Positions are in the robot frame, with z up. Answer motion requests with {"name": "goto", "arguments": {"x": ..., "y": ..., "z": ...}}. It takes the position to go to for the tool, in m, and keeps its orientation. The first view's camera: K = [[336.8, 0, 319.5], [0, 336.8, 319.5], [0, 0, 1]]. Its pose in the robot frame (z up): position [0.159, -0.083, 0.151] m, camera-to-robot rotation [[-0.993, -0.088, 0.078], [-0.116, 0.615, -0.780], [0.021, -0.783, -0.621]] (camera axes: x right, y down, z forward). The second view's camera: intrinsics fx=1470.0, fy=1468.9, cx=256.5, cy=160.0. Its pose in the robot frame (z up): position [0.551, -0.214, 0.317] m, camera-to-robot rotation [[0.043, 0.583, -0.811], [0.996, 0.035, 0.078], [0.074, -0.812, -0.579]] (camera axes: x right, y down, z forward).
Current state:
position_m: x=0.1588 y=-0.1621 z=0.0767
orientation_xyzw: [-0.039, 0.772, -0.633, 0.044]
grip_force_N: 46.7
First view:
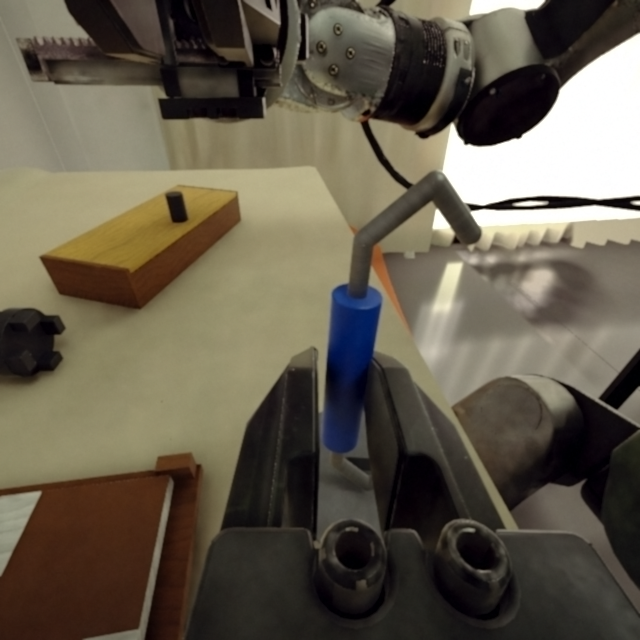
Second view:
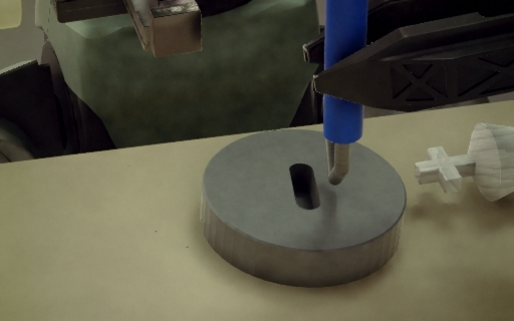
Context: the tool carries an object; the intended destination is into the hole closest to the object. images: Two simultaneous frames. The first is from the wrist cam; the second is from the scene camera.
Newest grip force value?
46.7 N
